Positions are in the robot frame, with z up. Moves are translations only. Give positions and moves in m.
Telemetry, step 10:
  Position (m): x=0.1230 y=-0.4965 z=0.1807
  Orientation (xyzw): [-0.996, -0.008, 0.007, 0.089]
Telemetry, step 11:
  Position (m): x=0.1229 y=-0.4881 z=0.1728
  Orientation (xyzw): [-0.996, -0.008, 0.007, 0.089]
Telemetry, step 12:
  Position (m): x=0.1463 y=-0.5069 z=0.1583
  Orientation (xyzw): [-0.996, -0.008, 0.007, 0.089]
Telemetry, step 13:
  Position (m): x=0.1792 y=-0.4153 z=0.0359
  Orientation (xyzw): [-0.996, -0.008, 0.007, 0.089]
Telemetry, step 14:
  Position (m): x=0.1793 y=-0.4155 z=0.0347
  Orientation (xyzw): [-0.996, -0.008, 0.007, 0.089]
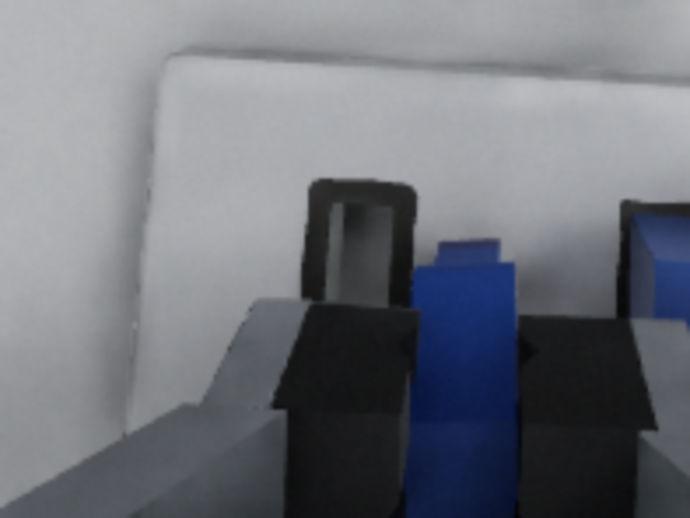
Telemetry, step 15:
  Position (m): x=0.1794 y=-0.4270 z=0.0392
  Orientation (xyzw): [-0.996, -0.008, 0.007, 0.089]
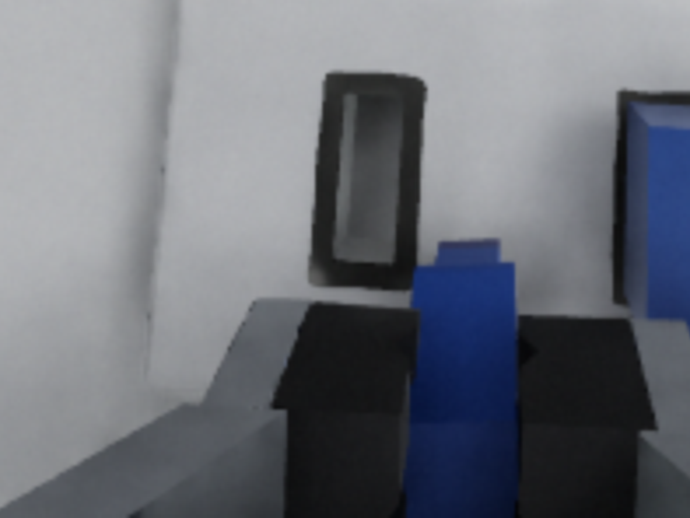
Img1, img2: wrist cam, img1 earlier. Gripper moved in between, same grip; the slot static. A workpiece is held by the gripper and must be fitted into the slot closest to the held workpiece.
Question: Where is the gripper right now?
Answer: x=0.1794 y=-0.4270 z=0.0392
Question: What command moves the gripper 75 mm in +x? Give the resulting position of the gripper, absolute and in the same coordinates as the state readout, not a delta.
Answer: x=0.2544 y=-0.4270 z=0.0392
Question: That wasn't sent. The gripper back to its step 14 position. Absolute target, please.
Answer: x=0.1793 y=-0.4155 z=0.0347
